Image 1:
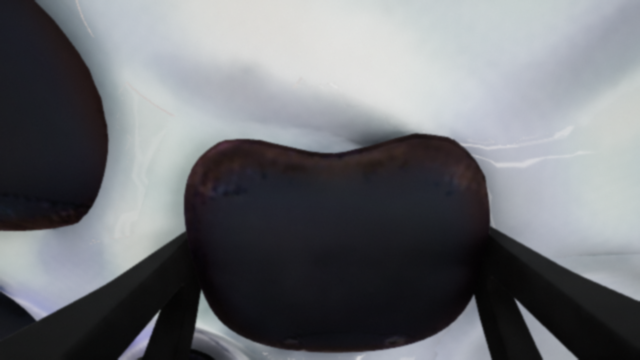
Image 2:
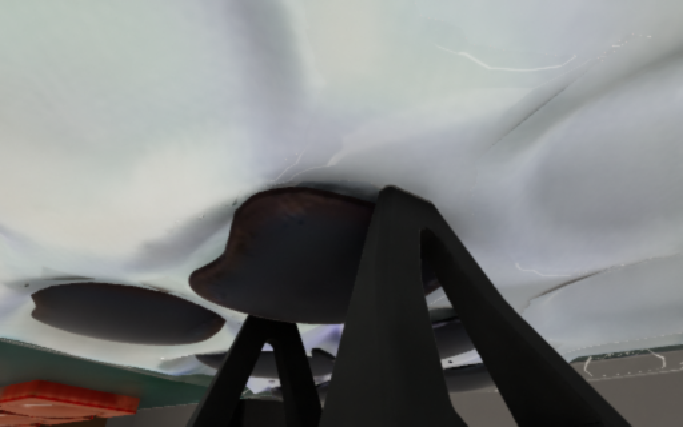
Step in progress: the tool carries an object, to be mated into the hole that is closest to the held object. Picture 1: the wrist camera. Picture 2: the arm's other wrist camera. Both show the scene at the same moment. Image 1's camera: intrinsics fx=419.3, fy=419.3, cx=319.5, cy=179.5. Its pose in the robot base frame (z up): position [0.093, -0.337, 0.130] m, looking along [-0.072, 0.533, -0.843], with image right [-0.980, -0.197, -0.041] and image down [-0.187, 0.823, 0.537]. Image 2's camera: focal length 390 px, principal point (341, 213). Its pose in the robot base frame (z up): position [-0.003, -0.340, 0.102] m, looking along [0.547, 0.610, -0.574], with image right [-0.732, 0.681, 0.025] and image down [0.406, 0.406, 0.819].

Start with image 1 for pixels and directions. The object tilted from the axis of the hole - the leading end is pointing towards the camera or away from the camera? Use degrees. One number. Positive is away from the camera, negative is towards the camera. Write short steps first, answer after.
Leading end at (333, 253)
10 mm back along its center line: (333, 281)
If it were straight, that would be at (333, 280)
The difference has a component of 0.6 px away from the camera
At about 2.87 px/mm, that's 0.6 / 2.87 = 0.2 mm
Its rear end leans asin(0.2 / 10) = 1° that way, so its leading end points towards the camera
=> -1
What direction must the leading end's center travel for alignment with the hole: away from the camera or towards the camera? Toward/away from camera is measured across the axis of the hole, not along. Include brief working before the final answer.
Image 1: leading end at (333, 253), hole at (315, 264)
Image 2: leading end at (322, 270), hole at (333, 272)
Let g be the gap along the axis, d the offset away from image 1's camera, and s the offset to the right in image 1
s ≈ 5.1 mm
In image 1 it looks -3.3 mm out along the axis: 0.69 g + 0.72 d - 0.02 s = -3.3
In image 2 it looks -3.5 mm across the axis (right is positive): 0.8 d + 0.6 s = -3.5
Solving: g = 3.9 mm, d = -8.2 mm
=> Away
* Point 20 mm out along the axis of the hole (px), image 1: (310, 321)
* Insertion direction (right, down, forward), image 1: [0.04, -0.54, 0.84]
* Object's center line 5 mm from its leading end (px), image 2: (322, 285)
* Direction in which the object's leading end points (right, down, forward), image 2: [-0.05, -0.82, 0.57]
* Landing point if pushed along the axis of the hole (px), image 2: (322, 259)
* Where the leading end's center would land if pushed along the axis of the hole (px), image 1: (334, 243)
